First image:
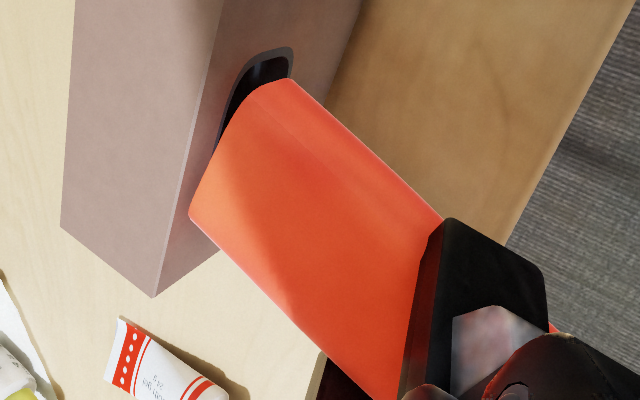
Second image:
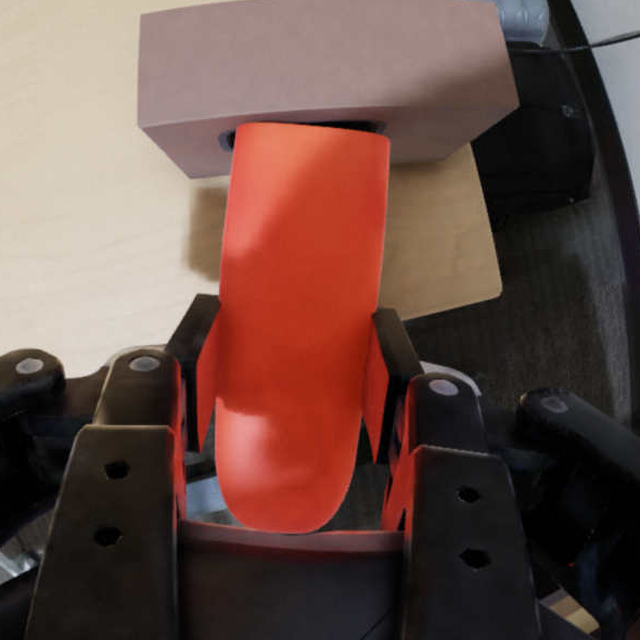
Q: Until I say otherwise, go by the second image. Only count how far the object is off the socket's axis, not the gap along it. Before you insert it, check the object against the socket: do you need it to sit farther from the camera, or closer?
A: Farther
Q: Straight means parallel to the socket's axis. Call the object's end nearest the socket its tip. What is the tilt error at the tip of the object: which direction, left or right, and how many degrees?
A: Right, 10°
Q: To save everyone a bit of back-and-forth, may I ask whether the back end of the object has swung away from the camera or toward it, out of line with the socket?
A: Toward
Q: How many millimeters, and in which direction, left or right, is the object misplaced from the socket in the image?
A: 2.9 mm, right
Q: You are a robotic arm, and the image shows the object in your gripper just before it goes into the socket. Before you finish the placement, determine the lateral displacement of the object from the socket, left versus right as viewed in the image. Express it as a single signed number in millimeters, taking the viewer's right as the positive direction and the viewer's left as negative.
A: +2.9 mm
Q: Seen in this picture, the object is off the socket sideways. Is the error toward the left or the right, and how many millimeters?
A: Toward the right, 2.9 mm
